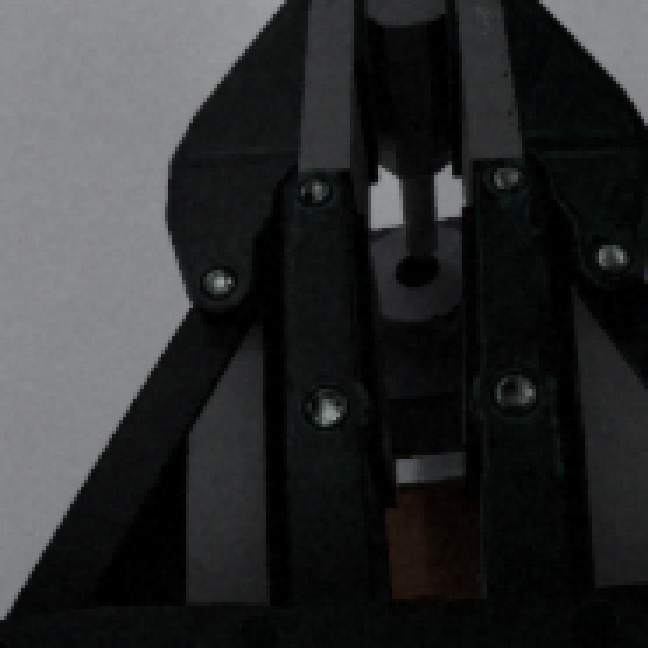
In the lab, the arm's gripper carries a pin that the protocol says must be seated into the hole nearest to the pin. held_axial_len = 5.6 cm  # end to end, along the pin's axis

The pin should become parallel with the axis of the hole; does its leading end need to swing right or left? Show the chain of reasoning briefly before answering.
Leading end at x=422, y=247
50 mm back along its center line: x=407, y=28
If it were straight, that would be at x=366, y=22
The difference has a component of 37.4 px right
At about 6.83 px/mm, that's 37.4 / 6.83 = 5.5 mm
Its rear end leans asin(5.5 / 50) = 6° that way, so its leading end points left
Answer: Right
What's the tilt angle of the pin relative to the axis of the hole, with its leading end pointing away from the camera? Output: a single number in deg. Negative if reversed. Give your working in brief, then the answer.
Leading end at x=422, y=247
50 mm back along its center line: x=407, y=28
If it were straight, that would be at x=366, y=22
The difference has a component of 13.6 px toward the camera
At about 3.67 px/mm, that's 13.6 / 3.67 = 3.7 mm
Its rear end leans asin(3.7 / 50) = 4° that way, so its leading end points away from the camera
Answer: 4
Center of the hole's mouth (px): x=417, y=270
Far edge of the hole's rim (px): x=413, y=256
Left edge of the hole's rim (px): x=398, y=275
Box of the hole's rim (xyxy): [398, 255, 436, 285]
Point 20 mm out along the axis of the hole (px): x=397, y=194
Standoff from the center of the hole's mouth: 4.1 mm
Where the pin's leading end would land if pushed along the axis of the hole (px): x=425, y=262
